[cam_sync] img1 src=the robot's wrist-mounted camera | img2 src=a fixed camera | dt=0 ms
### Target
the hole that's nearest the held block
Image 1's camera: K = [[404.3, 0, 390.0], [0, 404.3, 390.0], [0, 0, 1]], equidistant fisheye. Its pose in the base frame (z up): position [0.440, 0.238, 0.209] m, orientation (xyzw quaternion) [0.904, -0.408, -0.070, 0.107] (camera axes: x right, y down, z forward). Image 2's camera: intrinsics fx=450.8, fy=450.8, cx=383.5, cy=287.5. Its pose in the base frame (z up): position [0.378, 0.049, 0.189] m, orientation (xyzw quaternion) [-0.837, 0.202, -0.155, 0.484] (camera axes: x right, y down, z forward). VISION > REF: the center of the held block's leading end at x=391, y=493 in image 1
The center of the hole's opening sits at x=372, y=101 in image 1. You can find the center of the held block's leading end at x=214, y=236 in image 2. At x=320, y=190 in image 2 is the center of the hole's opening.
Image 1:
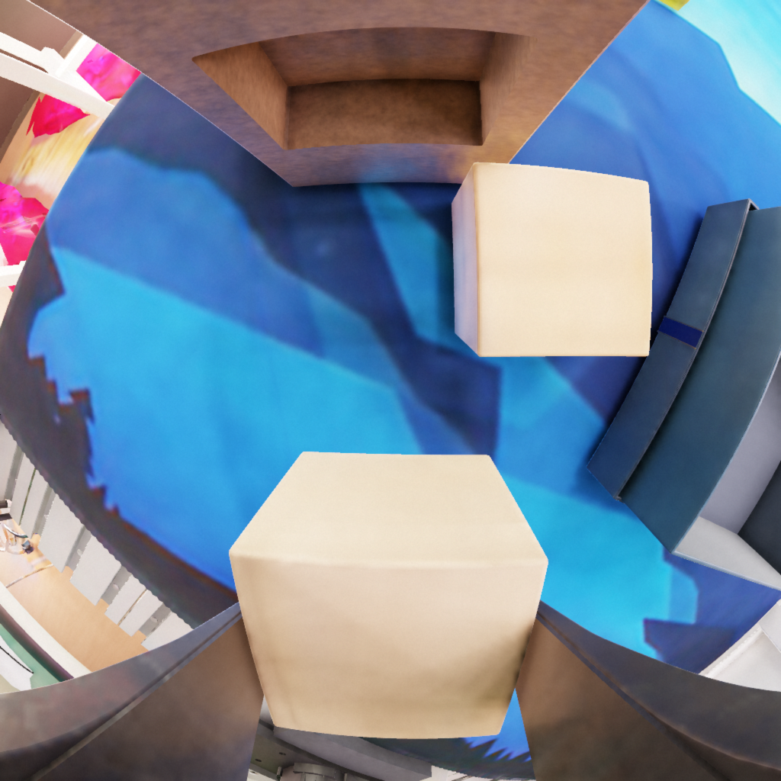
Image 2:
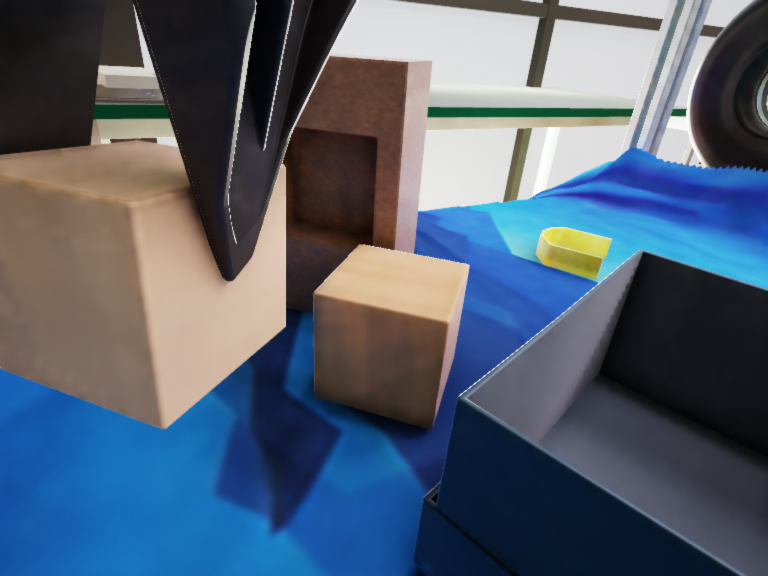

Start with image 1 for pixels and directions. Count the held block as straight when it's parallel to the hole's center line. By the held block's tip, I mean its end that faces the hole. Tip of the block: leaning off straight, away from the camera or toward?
Away
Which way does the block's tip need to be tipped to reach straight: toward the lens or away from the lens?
Toward the lens, by 4°.
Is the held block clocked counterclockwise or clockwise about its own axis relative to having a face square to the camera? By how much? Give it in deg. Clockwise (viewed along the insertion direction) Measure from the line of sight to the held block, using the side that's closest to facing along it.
2 degrees counterclockwise
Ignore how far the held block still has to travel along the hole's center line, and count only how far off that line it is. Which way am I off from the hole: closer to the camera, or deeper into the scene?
Closer to the camera.
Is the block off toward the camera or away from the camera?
toward the camera
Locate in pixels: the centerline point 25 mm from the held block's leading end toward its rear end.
x=391, y=577
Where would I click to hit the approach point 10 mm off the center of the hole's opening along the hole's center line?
x=372, y=137
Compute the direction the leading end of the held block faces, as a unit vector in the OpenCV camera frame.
[0.01, -0.98, -0.18]
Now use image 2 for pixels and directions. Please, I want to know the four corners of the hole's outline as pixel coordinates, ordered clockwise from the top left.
x=266, y=123, x=377, y=137, x=372, y=253, x=273, y=234
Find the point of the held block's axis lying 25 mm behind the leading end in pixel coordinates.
x=161, y=257
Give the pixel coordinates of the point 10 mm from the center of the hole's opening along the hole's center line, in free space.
x=312, y=195
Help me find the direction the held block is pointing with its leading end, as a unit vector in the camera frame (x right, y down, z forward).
[0.33, -0.37, 0.87]
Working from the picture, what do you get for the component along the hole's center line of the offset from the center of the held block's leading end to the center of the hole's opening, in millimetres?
94.6
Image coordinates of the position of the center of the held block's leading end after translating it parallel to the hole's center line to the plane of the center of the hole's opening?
x=329, y=175
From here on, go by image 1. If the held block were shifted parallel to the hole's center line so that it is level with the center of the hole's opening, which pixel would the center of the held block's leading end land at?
x=392, y=84
